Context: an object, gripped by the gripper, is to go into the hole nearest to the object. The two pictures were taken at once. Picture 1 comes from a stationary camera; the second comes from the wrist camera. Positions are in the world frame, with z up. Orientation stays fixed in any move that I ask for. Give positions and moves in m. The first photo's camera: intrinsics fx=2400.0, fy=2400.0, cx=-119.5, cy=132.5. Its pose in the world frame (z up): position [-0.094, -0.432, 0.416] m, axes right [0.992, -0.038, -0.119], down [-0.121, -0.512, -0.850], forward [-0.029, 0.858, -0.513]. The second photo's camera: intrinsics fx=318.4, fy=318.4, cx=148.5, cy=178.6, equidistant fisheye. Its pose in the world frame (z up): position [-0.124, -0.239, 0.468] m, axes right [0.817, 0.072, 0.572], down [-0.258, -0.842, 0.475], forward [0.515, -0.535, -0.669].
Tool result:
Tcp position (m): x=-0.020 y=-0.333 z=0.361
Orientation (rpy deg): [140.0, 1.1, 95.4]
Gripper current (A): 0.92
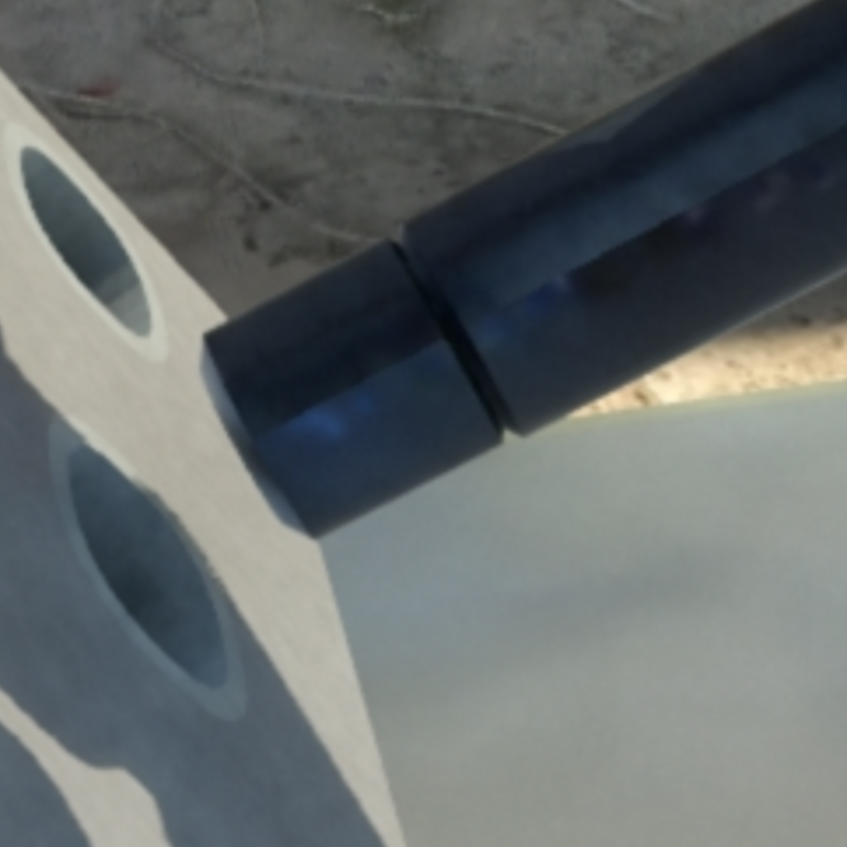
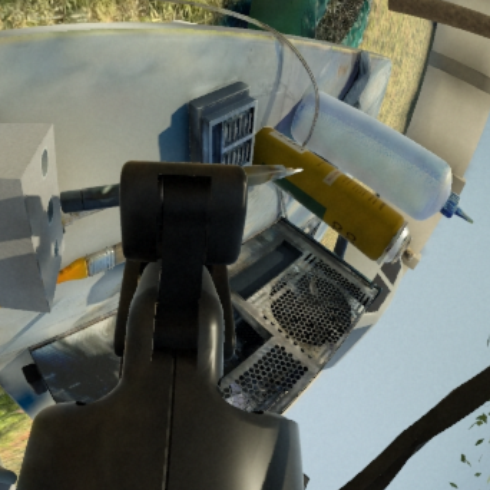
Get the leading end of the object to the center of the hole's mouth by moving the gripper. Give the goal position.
x=-0.025 y=-0.338 z=0.358
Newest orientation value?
[140.0, 1.1, 95.4]
